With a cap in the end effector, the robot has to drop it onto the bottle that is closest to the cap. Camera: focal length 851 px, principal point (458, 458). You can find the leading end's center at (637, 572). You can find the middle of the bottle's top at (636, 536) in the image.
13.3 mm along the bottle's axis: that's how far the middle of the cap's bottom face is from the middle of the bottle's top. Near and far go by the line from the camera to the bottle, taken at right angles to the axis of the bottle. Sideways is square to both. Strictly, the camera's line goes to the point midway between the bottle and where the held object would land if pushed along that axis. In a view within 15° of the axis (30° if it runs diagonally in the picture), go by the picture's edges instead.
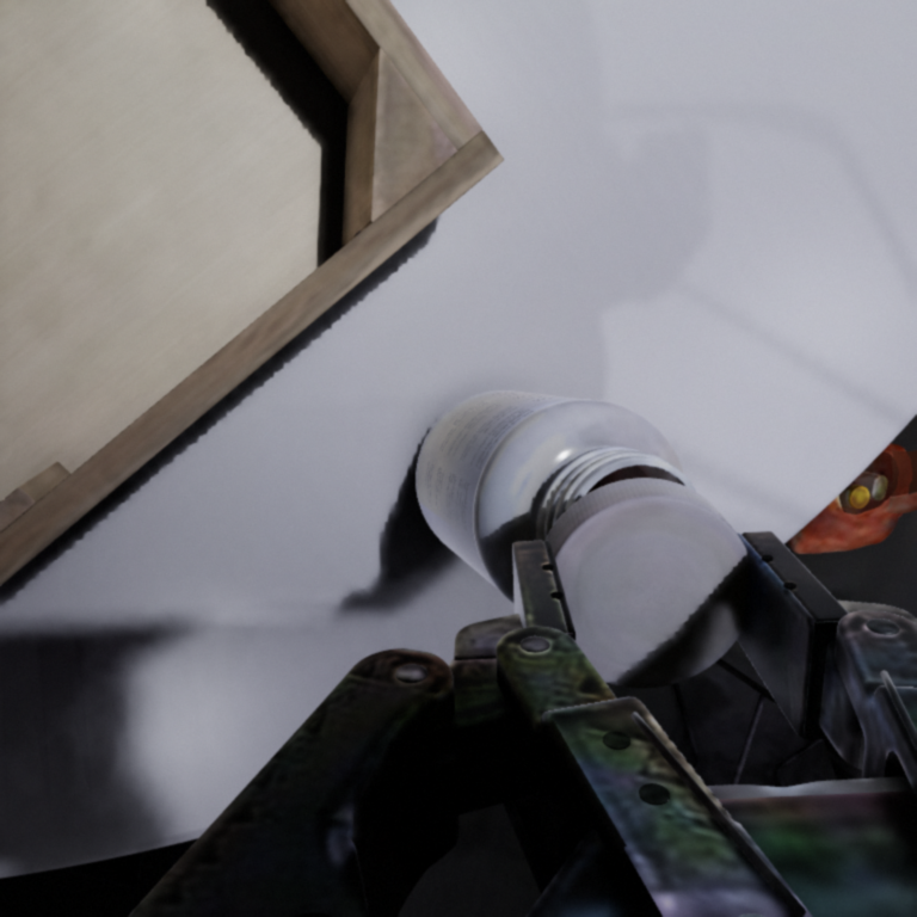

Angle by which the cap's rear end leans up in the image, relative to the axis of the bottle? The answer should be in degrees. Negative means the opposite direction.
-15
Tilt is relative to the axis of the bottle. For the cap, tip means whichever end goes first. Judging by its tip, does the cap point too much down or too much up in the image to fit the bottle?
up
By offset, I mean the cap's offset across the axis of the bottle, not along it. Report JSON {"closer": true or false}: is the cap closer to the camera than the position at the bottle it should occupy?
{"closer": true}
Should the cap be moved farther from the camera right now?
Yes
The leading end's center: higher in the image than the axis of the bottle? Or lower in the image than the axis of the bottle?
lower
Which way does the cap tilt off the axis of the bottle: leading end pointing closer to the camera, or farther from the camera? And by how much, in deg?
farther, 9 degrees
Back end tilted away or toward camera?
toward
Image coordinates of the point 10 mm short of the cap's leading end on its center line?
(648, 595)
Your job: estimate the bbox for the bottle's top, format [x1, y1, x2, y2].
[563, 457, 706, 613]
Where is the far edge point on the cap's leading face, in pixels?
(719, 616)
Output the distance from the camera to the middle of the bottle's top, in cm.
18.8 cm
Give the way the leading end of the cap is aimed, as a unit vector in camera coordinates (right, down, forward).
[-0.02, -0.29, 0.96]
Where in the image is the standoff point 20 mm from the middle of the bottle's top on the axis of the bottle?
(686, 558)
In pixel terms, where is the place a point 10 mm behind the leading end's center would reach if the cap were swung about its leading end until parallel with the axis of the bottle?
(662, 586)
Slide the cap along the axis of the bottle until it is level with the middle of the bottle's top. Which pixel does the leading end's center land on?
(607, 557)
